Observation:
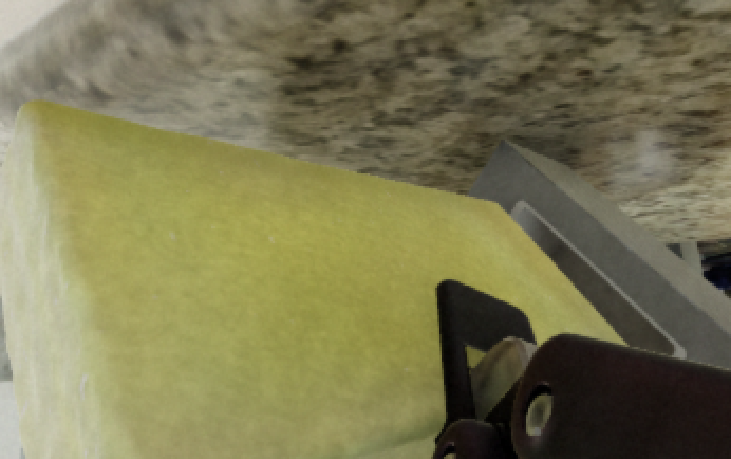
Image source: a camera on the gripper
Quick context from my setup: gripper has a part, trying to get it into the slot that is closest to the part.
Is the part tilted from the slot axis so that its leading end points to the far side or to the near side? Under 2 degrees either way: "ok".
ok

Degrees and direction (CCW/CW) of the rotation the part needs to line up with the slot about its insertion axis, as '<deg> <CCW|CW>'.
4 CCW

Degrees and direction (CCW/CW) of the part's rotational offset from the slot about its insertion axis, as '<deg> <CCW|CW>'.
4 CW

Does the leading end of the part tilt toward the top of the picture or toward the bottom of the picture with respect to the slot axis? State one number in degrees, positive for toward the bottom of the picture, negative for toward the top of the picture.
-1
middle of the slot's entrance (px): (570, 299)
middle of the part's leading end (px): (542, 299)
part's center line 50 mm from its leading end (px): (426, 304)
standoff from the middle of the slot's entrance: 18.3 mm
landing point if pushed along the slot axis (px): (572, 299)
